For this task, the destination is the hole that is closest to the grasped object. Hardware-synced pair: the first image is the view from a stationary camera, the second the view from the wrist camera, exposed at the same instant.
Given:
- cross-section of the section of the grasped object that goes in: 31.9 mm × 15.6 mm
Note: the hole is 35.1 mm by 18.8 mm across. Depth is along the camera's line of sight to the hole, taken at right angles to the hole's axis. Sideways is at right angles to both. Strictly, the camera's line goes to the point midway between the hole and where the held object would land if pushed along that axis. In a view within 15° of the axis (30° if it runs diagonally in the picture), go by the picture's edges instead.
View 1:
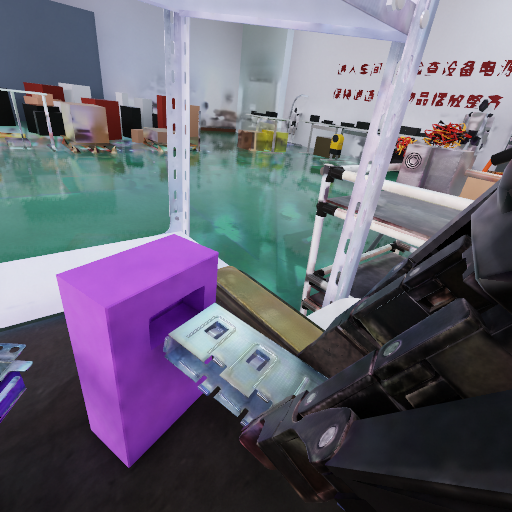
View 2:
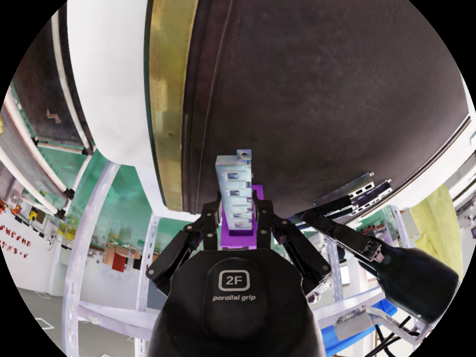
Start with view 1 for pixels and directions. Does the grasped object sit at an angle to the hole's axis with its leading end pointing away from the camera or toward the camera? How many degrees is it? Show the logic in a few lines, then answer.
If it were straight, the grasped object would be seen about 58° from end-on
It's seen about 67° from end-on
Its tail end leans 67 - 58 = 9° away from the camera, so its leading end points toward the camera
Final answer: 9° toward
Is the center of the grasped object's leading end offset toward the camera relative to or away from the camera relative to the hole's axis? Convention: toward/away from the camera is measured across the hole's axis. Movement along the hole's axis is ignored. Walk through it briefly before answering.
View 1: leading end at [188, 326], hole at [179, 315]
View 2: leading end at [240, 225], hole at [240, 229]
Let g be the gap along the axis, d the offset away from view 1's camera, and s the offset downward in view 1
s ≈ 2.1 mm
In view 1 it looks 6.5 mm out along the axis: 0.83 g + 0.56 d = 6.5
In view 2 it looks 0.1 mm across the axis (right is positive): -0.57 d + 0.82 s = 0.1
Solving: g = 5.9 mm, d = 2.8 mm
Final answer: away
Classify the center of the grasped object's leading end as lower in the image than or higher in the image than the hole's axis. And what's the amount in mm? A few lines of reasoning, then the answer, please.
Leading end at [188, 326], hole at [179, 315]
Gap along the axis ≈ 6.0 mm
Pushed straight in, it lands at [179, 320]
Its miss has a component of 4.6 px down in the image
Scale that way ≈ 2.16 px/mm
Offset = 4.6 / 2.16 = 2.1 mm
Final answer: 2.1 mm lower
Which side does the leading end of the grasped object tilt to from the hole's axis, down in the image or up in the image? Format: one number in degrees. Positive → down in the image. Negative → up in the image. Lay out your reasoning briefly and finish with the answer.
Leading end at [188, 326]
50 mm back along its center line: [274, 394]
If it were straight, that would be at [279, 380]
The difference has a component of 15.0 px down in the image
At about 2.59 px/mm, that's 15.0 / 2.59 = 5.8 mm
Its tail end leans asin(5.8 / 50) = 7° that way, so its leading end points up in the image
Final answer: -7
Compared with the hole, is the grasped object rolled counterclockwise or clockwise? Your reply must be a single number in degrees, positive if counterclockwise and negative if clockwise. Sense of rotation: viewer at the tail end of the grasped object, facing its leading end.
-1
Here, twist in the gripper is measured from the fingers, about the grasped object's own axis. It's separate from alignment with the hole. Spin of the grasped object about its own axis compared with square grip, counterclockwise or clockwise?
clockwise
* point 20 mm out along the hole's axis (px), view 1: [211, 334]
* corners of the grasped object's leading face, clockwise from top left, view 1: [165, 332], [213, 300], [207, 321], [161, 355]
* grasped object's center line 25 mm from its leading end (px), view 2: [239, 215]
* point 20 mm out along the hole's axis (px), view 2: [240, 224]
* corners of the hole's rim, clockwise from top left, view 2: [228, 223], [253, 223], [253, 235], [228, 236]
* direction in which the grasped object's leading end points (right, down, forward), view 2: [0.05, 0.74, 0.68]
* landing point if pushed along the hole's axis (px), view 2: [240, 227]
